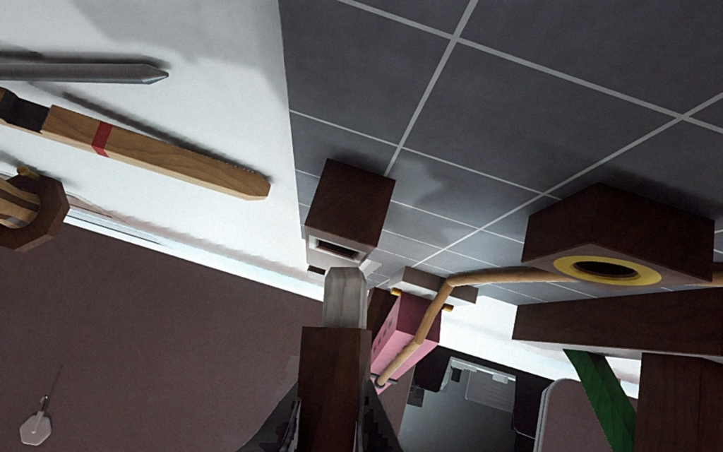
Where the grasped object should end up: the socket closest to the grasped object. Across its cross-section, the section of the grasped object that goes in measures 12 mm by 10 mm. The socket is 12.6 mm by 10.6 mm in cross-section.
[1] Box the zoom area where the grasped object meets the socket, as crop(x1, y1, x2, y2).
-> crop(220, 190, 480, 450)
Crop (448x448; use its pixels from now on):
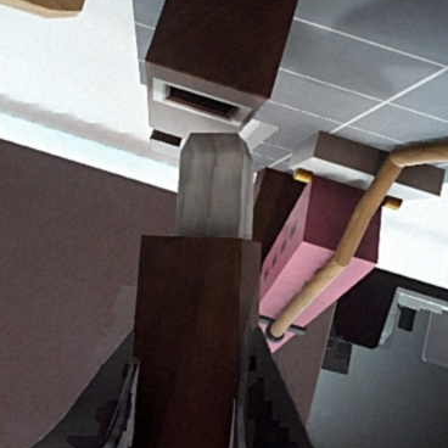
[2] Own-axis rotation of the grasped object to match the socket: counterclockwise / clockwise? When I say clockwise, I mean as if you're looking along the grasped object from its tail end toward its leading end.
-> Clockwise
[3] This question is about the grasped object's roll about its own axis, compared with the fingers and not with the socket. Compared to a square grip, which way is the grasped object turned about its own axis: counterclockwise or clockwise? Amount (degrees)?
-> Counterclockwise, 7.8°
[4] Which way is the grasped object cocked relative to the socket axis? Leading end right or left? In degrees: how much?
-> Left, 13.9°
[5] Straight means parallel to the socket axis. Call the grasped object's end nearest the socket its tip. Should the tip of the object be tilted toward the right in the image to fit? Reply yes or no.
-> yes
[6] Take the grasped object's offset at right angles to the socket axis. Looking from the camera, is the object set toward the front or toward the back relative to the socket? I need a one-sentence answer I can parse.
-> It is set toward the back.
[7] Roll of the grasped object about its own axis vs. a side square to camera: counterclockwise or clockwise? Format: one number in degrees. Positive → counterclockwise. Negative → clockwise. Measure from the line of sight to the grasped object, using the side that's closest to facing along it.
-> +11.9
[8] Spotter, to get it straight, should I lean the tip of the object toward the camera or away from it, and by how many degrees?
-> Toward the camera, 1.9°
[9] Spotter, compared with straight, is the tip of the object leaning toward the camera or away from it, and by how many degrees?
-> Away from the camera, 1.9°
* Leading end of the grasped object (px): (219, 138)
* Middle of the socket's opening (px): (199, 103)
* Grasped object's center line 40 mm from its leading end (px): (206, 407)
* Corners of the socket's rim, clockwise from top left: (166, 84), (237, 107), (228, 120), (165, 100)
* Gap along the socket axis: 4.0 mm
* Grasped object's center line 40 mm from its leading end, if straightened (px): (142, 395)
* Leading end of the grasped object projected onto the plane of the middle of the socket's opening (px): (226, 114)
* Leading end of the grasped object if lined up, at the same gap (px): (191, 127)
